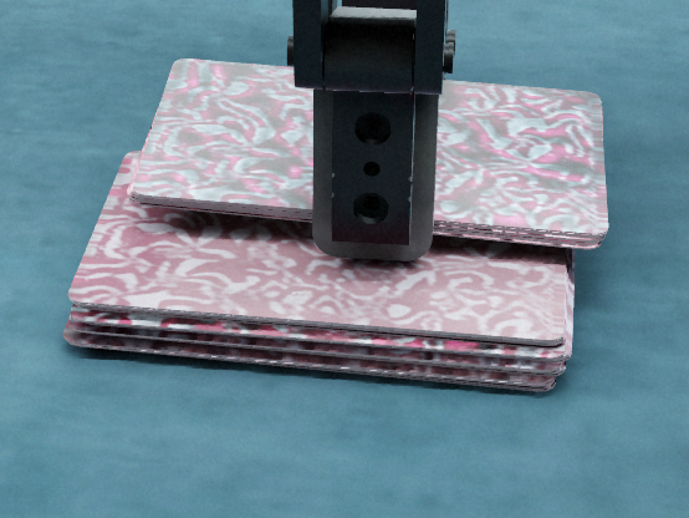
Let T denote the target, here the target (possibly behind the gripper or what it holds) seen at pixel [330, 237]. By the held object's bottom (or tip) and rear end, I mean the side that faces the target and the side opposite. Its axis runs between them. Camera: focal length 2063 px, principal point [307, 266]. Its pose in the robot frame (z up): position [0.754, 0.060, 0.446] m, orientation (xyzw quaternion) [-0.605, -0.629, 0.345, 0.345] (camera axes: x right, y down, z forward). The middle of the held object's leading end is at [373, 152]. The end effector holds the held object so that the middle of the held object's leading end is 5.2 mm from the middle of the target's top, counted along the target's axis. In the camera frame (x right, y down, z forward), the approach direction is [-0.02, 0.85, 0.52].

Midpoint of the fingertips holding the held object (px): [384, 152]
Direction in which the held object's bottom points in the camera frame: [-0.05, 0.85, 0.53]
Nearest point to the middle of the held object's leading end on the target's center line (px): [330, 213]
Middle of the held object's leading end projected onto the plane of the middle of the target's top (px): [372, 175]

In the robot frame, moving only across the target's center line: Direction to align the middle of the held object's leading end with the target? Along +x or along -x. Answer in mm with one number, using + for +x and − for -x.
24.6

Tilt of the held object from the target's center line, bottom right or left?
Left

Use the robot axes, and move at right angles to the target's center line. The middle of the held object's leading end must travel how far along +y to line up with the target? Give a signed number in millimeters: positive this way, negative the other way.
-8.0

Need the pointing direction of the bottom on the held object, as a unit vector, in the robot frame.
[-0.01, -0.03, -1.00]

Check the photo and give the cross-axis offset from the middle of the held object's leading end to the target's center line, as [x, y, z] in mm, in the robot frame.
[24.6, -8.0, 0.0]

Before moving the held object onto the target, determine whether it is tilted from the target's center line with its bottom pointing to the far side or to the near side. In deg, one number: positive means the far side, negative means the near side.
1

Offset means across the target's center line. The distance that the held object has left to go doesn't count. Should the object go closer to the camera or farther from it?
Closer
